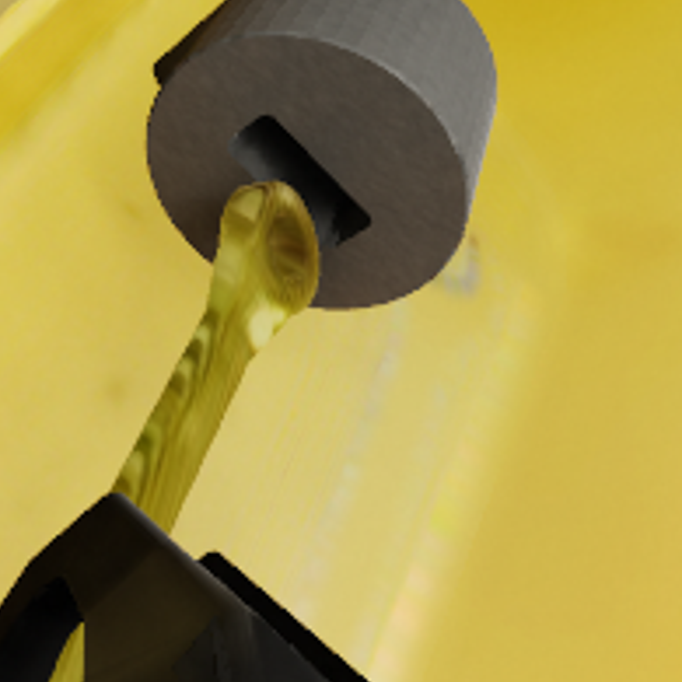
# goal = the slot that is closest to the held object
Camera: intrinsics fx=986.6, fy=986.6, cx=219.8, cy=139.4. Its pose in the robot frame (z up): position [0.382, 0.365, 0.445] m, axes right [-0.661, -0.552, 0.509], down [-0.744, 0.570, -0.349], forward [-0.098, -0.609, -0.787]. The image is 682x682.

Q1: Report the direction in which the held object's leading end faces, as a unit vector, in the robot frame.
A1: [0.10, -0.97, -0.24]
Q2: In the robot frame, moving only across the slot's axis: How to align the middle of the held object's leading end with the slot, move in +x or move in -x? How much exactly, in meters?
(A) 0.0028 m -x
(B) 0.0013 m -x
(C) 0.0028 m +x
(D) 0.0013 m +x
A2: C
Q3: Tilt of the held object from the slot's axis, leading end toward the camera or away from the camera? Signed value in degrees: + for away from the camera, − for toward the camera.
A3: -1
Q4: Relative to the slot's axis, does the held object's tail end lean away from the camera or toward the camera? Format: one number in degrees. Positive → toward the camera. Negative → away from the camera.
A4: -1
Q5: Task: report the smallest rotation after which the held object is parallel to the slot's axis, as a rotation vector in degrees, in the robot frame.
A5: [1, 0, 0]
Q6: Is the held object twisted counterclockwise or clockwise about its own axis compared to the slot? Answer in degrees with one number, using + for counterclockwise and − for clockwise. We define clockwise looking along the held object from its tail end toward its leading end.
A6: -20
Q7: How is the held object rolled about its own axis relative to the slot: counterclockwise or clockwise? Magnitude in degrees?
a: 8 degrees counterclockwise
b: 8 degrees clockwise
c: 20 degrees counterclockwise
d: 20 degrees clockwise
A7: d
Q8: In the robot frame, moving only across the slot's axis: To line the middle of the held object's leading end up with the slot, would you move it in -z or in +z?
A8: +z
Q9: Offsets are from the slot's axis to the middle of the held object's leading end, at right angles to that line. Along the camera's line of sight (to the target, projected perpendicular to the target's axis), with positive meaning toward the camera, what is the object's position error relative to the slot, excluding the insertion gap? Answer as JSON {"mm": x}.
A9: {"mm": -5.1}
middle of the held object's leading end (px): (290, 209)
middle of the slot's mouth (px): (298, 183)
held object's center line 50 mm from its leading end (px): (186, 422)
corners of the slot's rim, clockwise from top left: (221, 145), (267, 110), (376, 222), (327, 251)
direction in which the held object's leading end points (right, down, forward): [0.35, -0.54, 0.77]
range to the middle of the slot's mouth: 17.5 cm
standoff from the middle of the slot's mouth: 0.0012 m
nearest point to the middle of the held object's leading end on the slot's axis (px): (296, 187)
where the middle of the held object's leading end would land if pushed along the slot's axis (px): (292, 205)
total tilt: 1 degree
